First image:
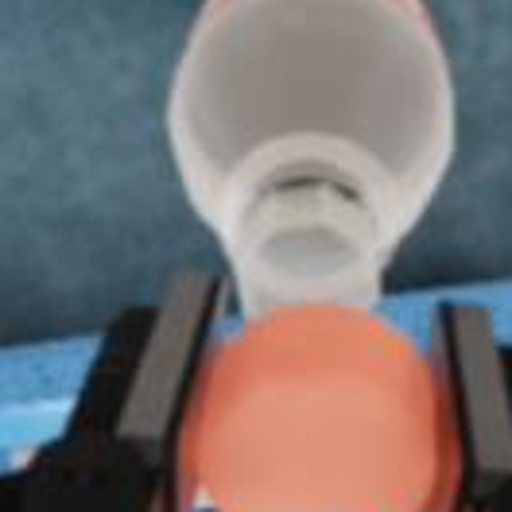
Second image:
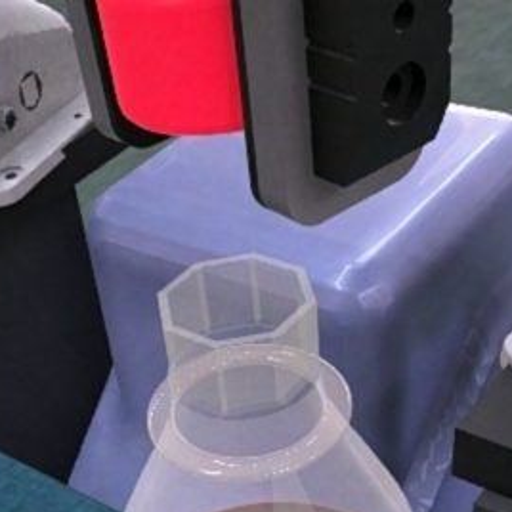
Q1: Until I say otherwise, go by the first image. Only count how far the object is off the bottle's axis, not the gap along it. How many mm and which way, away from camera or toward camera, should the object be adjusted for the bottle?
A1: 2.0 mm away from the camera.
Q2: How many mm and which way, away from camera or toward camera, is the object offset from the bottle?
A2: 2.0 mm toward the camera.
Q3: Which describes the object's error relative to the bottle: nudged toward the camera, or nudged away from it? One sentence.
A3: It's nudged toward the camera.
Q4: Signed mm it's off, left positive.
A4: -1.9 mm
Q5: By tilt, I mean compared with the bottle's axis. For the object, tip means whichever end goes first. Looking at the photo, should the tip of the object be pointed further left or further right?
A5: It should be pointed further left.
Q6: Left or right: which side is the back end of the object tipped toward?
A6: Left
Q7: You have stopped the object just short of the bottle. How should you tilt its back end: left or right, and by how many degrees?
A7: Right, 4°
